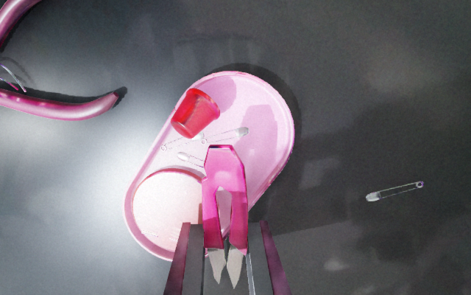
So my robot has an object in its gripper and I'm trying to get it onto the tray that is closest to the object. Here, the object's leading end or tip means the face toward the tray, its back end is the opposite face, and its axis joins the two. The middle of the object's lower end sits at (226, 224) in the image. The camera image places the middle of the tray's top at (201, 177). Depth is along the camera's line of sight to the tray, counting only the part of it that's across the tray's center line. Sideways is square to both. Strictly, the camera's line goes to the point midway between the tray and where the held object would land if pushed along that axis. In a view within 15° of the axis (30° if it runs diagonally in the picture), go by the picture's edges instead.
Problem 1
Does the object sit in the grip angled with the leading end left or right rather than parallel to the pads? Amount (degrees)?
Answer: Can't tell exactly from this view: probably between 10° left and 32° right. I'd look again from closer, or from another side.

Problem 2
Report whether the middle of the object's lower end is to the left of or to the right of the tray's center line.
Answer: right

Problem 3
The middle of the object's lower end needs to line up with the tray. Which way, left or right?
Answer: left

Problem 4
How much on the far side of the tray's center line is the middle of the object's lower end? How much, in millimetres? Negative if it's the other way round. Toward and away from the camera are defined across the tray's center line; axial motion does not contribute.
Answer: 13

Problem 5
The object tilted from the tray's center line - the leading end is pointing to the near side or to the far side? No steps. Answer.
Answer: near side

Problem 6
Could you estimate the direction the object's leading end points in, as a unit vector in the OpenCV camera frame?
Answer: [0.18, -0.47, 0.87]

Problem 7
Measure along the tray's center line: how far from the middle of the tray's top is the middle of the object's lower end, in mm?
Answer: 12 mm

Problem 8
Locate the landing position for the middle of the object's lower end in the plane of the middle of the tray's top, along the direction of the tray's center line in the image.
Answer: (229, 213)
